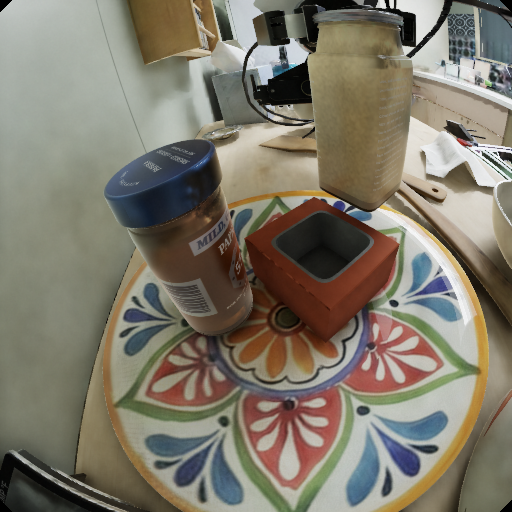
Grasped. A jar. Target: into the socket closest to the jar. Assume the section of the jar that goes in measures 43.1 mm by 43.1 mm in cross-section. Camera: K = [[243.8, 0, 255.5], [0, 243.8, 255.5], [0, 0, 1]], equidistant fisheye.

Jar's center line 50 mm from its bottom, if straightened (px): x=362, y=110
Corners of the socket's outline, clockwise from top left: x=270, y=241, x=320, y=209, x=374, y=240, x=324, y=283
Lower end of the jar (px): x=360, y=186
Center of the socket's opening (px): x=322, y=241

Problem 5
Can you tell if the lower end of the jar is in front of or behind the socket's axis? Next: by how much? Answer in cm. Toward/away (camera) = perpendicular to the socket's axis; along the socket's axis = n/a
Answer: Behind, 3.44 cm
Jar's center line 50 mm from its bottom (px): x=363, y=112

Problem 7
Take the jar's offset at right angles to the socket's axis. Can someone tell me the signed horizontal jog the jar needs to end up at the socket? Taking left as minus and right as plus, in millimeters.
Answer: -21.7 mm

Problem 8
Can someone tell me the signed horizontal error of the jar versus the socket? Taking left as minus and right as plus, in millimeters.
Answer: +21.7 mm
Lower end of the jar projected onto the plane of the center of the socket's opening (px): x=358, y=210

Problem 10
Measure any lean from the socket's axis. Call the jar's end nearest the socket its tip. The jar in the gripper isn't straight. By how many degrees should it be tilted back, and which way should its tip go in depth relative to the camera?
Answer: 4°, tip toward the camera

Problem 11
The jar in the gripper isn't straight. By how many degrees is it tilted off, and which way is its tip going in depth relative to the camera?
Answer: 4°, tip away from the camera
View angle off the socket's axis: 47°
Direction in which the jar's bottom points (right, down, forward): [0.20, 0.64, 0.74]

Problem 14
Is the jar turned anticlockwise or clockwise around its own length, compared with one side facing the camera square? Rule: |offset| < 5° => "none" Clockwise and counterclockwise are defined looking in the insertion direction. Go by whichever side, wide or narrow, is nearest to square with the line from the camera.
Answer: Clockwise

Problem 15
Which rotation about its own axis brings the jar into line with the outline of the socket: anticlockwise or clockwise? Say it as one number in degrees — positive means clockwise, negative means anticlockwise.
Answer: 1
